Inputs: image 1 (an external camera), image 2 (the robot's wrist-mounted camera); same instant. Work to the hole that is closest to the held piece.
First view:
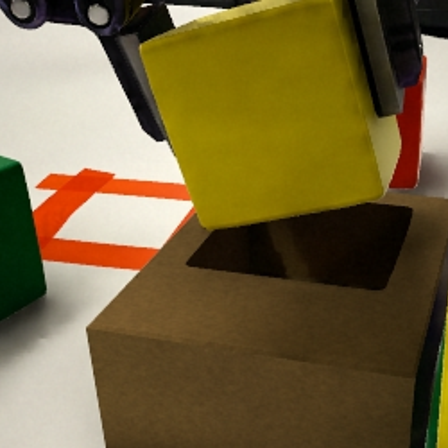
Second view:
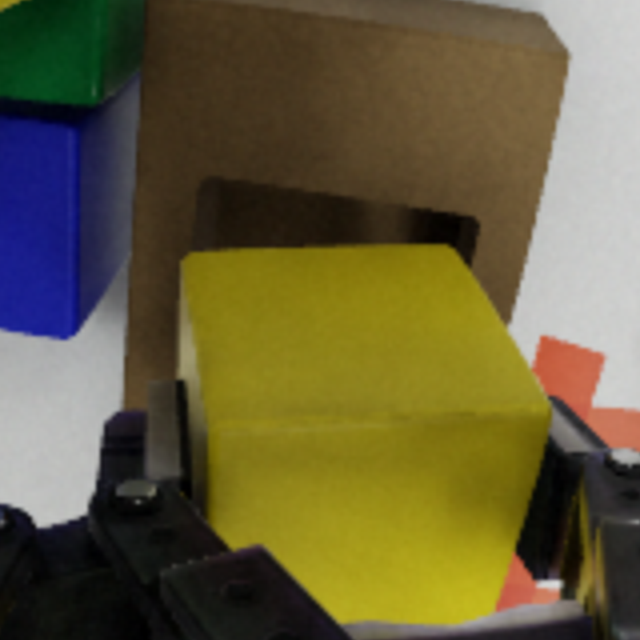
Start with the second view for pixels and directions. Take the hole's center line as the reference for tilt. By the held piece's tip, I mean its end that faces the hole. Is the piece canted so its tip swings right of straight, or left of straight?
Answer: Left
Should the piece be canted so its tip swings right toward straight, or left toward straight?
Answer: Right
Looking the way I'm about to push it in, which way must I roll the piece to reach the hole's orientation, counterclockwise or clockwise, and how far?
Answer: Clockwise, 4°.
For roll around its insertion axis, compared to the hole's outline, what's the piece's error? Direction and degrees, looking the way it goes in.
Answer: Counterclockwise 4°
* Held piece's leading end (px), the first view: (309, 187)
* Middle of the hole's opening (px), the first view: (308, 234)
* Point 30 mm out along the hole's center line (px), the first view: (308, 134)
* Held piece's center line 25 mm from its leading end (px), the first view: (286, 100)
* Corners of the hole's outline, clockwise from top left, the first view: (248, 189), (416, 207), (385, 292), (183, 265)
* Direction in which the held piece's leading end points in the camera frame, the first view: [0.25, 0.89, 0.39]
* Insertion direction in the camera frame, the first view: [-0.01, 0.87, 0.50]
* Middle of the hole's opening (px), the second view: (319, 319)
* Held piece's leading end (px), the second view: (310, 359)
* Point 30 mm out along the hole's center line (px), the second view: (302, 401)
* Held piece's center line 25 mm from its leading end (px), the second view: (333, 443)
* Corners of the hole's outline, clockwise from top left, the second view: (197, 172), (481, 218), (425, 450), (176, 405)
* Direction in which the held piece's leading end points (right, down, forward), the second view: [-0.01, -0.47, 0.88]
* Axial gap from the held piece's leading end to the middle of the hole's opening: 14.4 mm
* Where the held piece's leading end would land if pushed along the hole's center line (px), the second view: (318, 322)
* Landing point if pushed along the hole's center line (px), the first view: (309, 233)
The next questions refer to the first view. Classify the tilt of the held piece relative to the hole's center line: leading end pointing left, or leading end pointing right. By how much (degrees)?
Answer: 14° right
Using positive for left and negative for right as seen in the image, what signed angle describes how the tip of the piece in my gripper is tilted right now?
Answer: -14°
